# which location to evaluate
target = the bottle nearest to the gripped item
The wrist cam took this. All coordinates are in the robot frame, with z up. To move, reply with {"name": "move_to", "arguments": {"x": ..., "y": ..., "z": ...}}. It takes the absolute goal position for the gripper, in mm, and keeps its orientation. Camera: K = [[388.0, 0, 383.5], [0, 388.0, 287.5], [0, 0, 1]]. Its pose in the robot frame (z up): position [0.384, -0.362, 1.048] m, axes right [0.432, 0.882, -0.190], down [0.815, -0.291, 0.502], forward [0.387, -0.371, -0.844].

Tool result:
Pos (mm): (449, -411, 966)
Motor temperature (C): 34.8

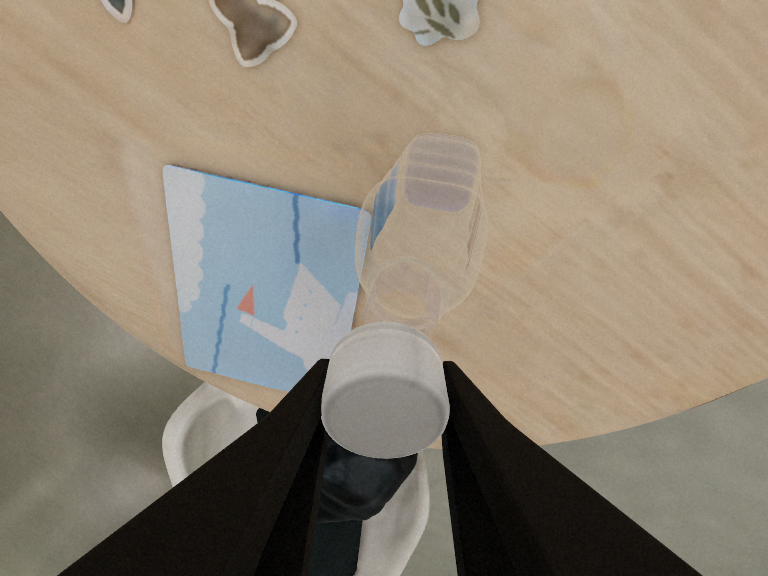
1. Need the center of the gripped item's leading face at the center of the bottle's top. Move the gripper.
{"name": "move_to", "arguments": {"x": 451, "y": -412, "z": 941}}
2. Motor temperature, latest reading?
34.8 C
